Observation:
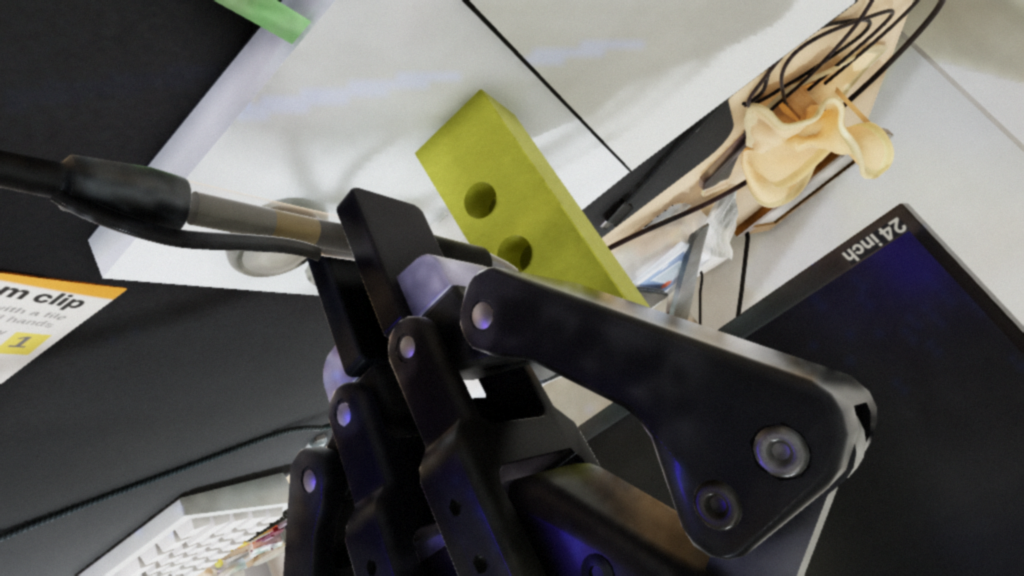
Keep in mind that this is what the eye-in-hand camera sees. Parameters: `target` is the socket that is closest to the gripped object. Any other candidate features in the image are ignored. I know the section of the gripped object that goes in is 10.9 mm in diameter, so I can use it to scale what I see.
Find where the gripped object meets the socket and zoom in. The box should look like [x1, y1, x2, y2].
[470, 210, 590, 330]
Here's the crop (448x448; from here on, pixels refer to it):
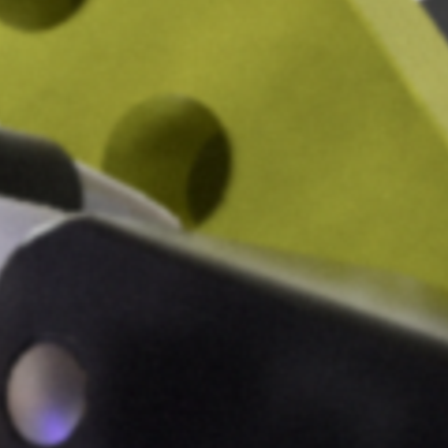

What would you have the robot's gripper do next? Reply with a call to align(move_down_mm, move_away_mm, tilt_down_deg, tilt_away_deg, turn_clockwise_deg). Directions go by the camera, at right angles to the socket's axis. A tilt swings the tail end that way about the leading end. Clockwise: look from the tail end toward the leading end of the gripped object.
align(-6.0, 2.7, 0, -12, 0)
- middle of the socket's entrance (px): [165, 166]
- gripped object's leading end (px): [166, 236]
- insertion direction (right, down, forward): [0.45, 0.07, 0.89]
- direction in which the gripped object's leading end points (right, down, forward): [0.62, 0.11, 0.77]
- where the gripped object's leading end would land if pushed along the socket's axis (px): [177, 238]
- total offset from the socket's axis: 6.6 mm
